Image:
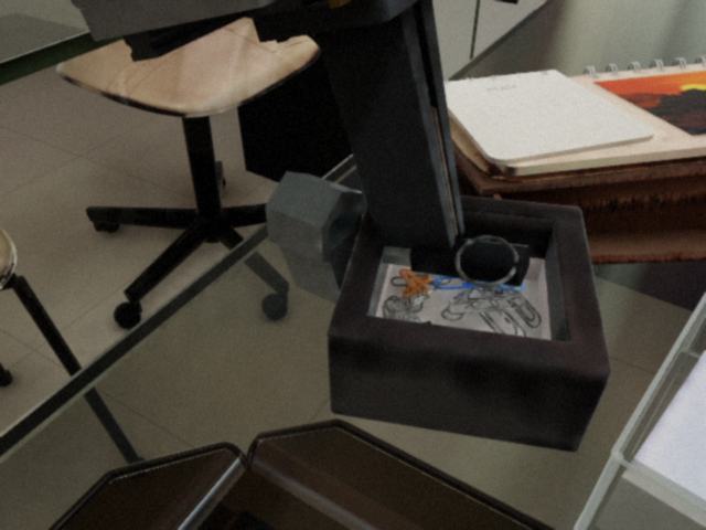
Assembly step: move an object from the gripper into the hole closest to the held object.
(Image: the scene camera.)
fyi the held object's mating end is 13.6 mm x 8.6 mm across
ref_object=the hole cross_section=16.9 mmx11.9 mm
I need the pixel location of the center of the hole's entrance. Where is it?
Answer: (343, 227)

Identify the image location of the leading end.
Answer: (388, 248)

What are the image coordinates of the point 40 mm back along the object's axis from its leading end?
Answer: (502, 263)

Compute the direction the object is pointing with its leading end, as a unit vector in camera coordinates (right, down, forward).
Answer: [-0.87, -0.13, 0.47]

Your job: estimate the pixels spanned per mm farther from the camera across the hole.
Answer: 1.3

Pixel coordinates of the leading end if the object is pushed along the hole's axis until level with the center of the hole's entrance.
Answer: (346, 232)

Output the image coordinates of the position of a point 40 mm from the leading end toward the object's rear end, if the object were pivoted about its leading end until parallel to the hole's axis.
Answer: (496, 289)

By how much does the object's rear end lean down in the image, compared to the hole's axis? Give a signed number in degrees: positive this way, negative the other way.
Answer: -12

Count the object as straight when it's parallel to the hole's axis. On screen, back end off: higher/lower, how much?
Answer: Higher, 12°

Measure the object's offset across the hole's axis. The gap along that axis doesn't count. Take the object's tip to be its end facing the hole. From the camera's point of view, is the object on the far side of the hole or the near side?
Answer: The far side

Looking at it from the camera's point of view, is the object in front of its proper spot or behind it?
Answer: behind

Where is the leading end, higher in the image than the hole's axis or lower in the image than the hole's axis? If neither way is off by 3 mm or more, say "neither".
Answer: neither

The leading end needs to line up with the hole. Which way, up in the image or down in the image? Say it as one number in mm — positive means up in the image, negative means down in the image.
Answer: 1.4

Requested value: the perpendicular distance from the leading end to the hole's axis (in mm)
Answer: 4.4 mm
